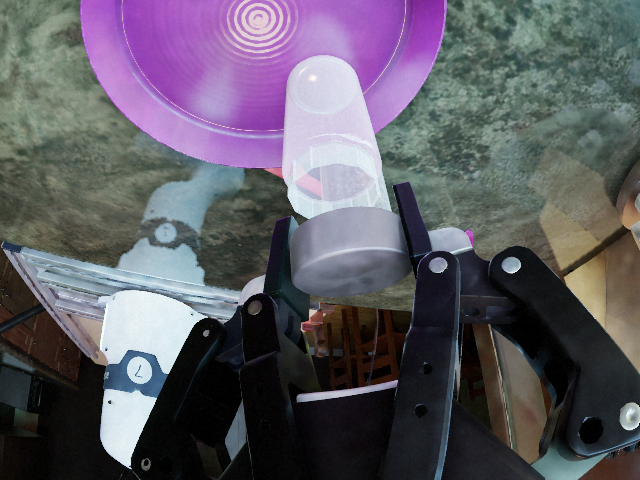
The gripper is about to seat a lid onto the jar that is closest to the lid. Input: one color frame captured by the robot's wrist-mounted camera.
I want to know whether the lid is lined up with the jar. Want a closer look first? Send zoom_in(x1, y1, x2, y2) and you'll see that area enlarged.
zoom_in(240, 130, 460, 350)
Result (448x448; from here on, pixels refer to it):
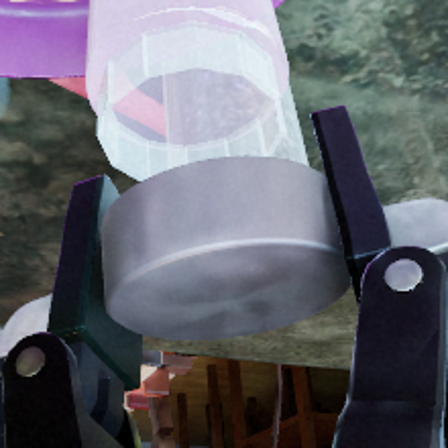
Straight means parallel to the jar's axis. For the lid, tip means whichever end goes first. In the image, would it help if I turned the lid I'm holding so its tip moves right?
Yes
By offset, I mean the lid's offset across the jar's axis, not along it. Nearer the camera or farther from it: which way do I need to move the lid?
Nearer the camera.
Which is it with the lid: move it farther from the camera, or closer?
Move it closer to the camera, 2.1 mm.
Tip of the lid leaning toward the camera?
Yes
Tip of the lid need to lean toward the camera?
No
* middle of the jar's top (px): [193, 133]
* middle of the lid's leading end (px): [220, 222]
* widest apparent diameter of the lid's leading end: 240 px
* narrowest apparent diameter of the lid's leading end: 113 px
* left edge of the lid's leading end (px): [102, 239]
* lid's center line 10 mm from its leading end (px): [228, 273]
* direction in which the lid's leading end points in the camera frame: [-0.10, -0.88, 0.47]
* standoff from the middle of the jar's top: 20.0 mm
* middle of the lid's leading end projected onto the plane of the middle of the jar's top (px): [210, 138]
